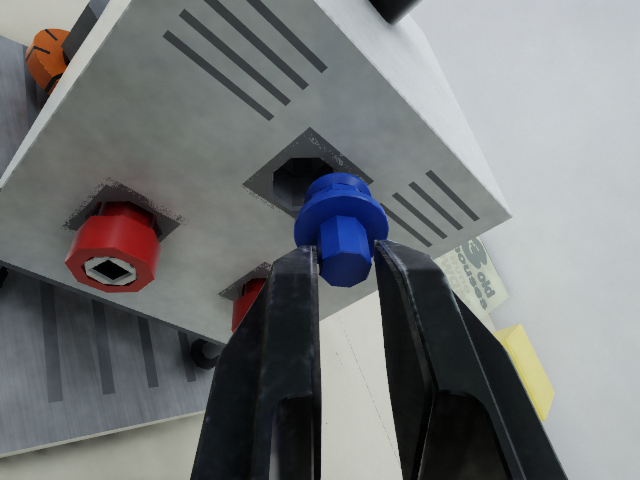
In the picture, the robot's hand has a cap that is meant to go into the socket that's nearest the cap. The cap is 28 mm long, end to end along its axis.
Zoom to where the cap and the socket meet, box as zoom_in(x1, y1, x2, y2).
zoom_in(170, 90, 420, 340)
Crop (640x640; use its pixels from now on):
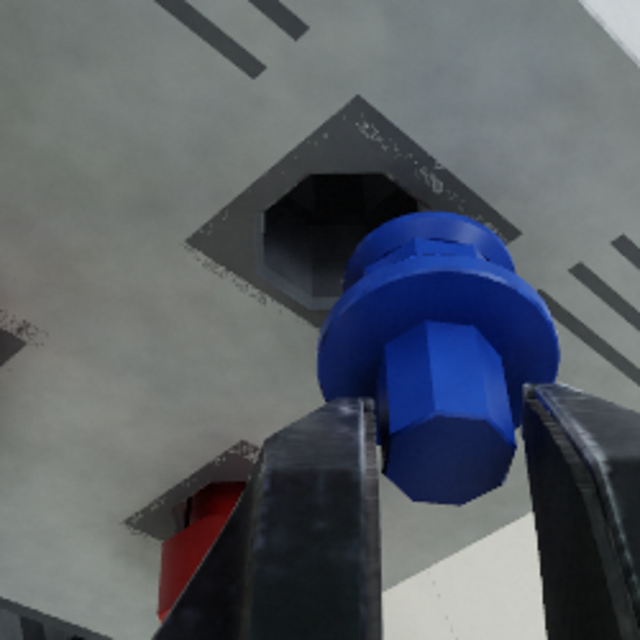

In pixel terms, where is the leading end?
(427, 275)

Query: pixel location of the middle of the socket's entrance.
(345, 242)

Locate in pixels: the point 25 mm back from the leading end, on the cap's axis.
(446, 438)

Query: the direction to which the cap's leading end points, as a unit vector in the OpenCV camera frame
[-0.04, -0.65, 0.76]

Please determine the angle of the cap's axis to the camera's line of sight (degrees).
35°

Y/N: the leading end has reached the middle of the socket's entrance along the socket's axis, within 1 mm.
no

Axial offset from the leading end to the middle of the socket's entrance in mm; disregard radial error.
10.4 mm

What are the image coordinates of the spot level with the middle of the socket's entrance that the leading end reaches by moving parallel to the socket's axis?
(418, 209)

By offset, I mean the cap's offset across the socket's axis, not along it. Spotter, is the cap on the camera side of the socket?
Yes

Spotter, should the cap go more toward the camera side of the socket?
No

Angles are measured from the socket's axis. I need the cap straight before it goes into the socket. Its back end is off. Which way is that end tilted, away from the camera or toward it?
Toward the camera.

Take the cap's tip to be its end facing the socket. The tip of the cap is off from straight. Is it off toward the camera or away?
away
